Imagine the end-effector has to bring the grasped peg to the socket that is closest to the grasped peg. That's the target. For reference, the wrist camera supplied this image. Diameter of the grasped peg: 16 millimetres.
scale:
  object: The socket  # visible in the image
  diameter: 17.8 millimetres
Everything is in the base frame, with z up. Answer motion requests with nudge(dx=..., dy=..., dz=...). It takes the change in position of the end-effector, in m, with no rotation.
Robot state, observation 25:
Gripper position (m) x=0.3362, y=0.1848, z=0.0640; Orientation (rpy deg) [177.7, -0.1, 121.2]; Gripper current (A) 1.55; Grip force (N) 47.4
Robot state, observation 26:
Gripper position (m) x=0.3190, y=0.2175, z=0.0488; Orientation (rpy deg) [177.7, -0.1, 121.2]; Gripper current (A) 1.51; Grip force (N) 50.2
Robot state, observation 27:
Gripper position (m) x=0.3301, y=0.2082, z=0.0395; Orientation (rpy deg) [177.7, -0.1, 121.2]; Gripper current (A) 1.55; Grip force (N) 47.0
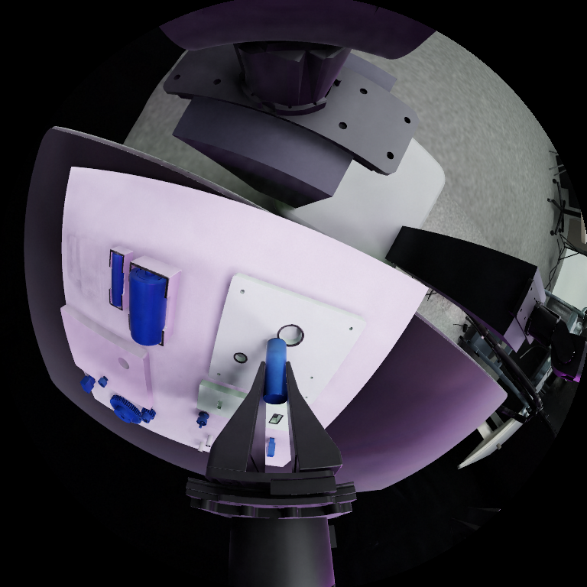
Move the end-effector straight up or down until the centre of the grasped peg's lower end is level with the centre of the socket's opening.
nudge(dx=0.0000, dy=0.0000, dz=-0.0024)
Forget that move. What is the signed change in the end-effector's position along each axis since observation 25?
x=-0.0061, y=0.0234, z=-0.0245
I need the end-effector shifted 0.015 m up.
nudge(dx=0.0000, dy=0.0000, dz=0.0150)
